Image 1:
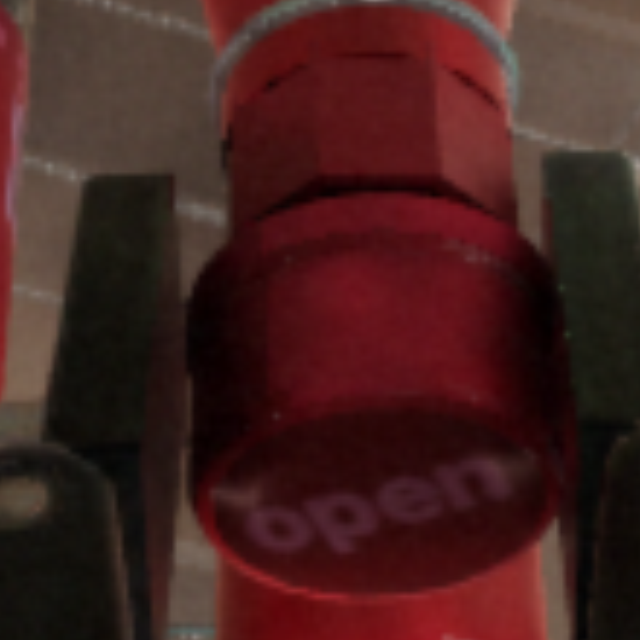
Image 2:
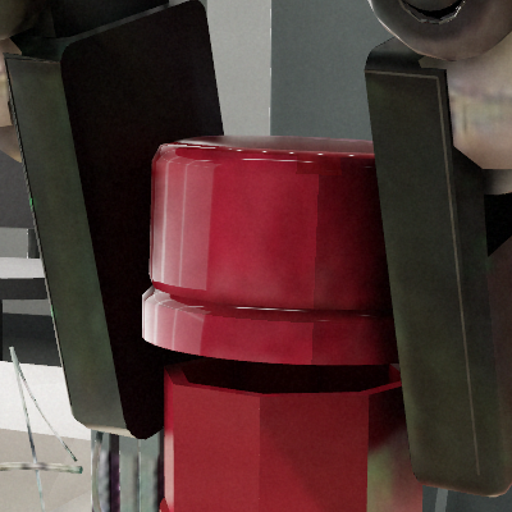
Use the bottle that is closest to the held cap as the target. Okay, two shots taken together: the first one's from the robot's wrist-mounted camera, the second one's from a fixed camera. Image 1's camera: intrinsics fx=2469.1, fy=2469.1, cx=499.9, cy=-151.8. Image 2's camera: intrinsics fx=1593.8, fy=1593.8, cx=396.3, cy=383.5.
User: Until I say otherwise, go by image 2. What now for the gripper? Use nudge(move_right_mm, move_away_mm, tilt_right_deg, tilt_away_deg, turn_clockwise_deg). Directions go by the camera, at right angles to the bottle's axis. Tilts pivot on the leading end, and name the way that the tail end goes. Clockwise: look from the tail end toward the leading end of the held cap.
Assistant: nudge(-0.9, -1.5, -1, 0, 0)
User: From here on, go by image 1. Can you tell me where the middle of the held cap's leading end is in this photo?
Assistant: (374, 314)
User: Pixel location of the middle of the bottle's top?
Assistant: (372, 271)
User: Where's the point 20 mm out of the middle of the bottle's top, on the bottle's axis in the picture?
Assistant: (383, 486)
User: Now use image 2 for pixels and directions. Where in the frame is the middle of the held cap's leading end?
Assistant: (304, 338)
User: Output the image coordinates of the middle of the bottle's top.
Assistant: (293, 372)
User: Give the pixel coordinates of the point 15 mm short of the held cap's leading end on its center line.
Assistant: (309, 172)
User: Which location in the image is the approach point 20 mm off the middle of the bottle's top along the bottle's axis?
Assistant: (295, 149)
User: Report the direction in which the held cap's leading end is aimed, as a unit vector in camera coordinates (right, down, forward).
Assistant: [-0.04, 0.98, 0.17]
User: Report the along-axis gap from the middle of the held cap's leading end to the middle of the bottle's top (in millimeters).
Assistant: 2.9 mm
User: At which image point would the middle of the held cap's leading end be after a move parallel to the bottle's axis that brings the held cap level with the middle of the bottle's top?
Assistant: (303, 369)
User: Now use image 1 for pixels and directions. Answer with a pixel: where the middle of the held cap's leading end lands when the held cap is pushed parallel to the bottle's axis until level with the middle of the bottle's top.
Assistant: (372, 285)
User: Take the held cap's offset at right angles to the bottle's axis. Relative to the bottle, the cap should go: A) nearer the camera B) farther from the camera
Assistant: A
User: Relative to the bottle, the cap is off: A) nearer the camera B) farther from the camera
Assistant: B
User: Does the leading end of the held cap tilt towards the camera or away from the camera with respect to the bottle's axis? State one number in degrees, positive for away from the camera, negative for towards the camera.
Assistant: -1
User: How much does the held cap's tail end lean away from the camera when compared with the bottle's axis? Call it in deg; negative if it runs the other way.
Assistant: 1
